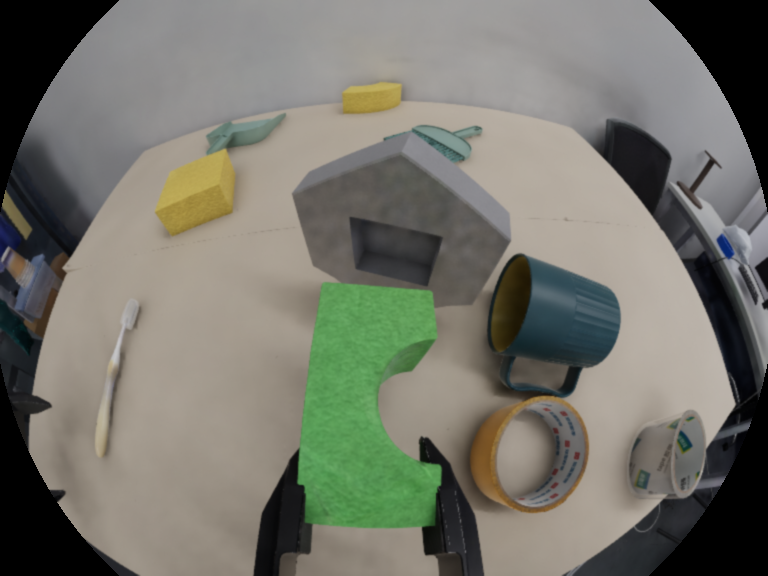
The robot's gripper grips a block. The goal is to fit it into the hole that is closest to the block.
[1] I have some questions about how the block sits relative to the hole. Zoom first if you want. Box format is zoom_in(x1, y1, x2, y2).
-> zoom_in(120, 140, 540, 560)
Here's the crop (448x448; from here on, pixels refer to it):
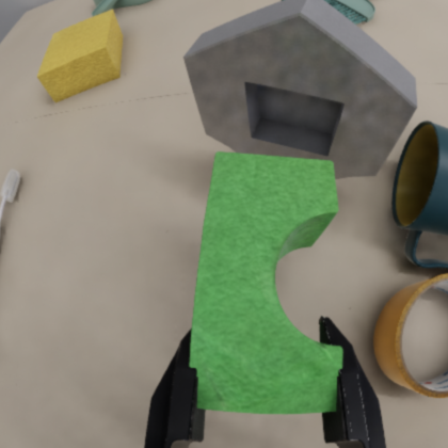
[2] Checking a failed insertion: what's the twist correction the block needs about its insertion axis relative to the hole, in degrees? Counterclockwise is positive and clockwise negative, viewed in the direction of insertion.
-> 4.5°
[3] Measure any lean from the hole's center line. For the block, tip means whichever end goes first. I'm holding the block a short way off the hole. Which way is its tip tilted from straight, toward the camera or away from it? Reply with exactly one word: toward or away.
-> away
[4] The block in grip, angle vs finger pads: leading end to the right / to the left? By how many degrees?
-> 0.4° right
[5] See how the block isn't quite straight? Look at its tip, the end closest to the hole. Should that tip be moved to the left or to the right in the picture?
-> Right
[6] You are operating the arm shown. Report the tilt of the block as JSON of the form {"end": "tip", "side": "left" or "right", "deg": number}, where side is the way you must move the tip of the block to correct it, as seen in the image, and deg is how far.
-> {"end": "tip", "side": "right", "deg": 13.3}
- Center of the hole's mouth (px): (291,122)
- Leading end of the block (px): (270,183)
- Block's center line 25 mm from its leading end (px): (268,231)
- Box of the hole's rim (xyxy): [244, 81, 344, 156]
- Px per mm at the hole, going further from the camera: 1.1
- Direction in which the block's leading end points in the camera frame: [0.02, -0.82, 0.57]
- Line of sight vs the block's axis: 60.6°
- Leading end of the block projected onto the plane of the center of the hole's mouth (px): (290,122)
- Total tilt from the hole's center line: 14.2°
